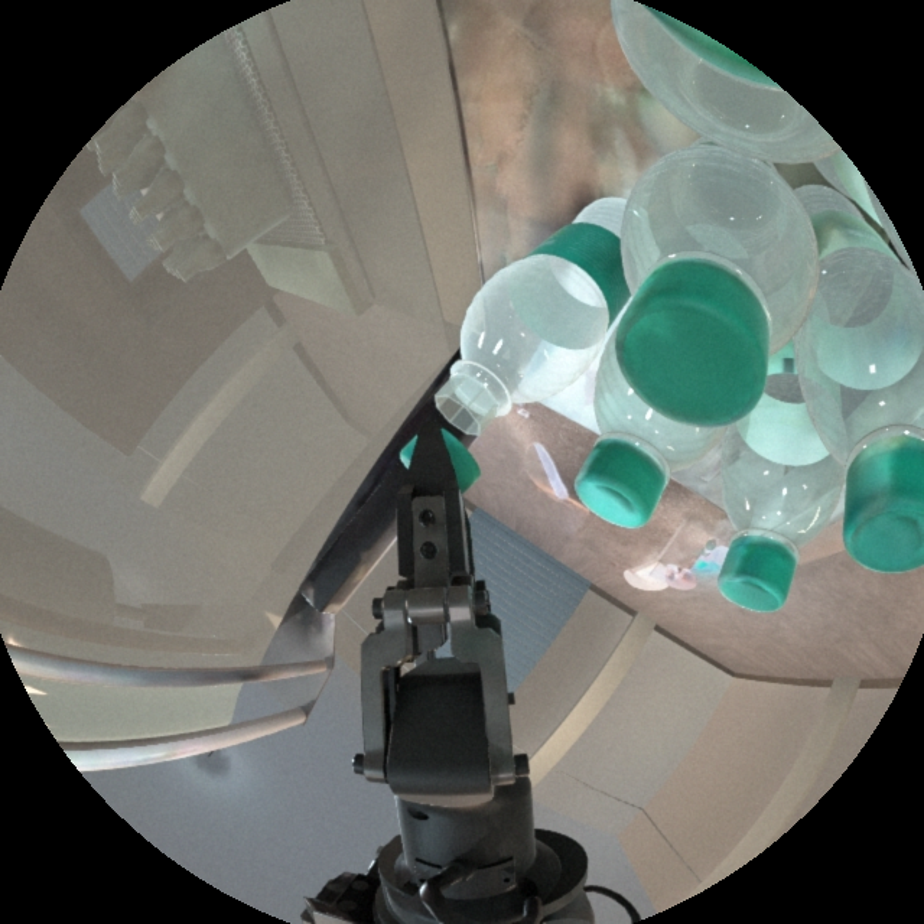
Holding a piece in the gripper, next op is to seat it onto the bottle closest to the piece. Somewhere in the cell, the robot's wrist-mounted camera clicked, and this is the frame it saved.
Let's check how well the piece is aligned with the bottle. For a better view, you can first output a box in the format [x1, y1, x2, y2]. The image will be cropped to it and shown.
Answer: [400, 370, 550, 520]
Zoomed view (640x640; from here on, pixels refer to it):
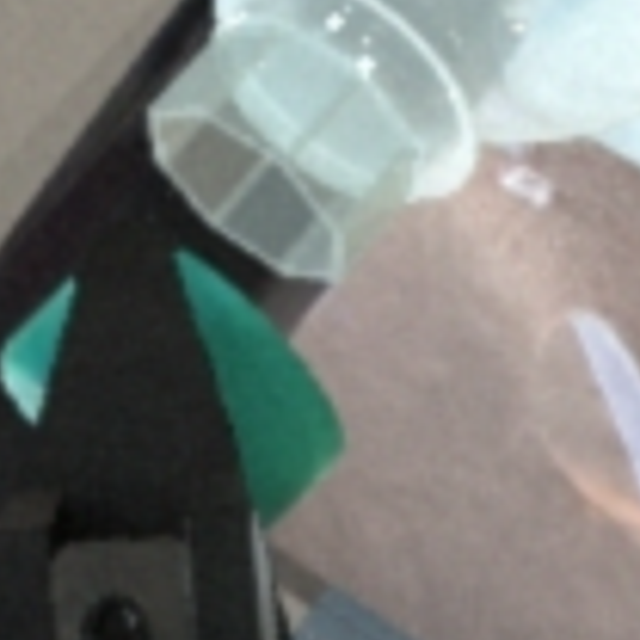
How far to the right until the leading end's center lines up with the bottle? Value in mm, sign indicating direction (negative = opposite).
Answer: -8.4
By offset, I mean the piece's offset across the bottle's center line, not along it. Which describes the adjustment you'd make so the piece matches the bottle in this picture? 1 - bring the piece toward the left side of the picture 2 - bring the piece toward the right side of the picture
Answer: 1
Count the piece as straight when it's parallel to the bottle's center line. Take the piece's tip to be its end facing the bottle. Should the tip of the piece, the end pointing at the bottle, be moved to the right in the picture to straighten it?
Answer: No
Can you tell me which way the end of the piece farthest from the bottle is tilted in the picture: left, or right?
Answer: Left
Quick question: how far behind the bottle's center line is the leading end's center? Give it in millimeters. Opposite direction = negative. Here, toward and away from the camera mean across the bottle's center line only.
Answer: 3.6
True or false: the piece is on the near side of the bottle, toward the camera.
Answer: False
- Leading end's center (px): (229, 346)
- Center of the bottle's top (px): (245, 196)
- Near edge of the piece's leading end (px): (264, 312)
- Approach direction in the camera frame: [0.60, -0.75, 0.28]
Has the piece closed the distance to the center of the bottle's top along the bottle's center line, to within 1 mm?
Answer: No
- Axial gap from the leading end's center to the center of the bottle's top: 11.7 mm
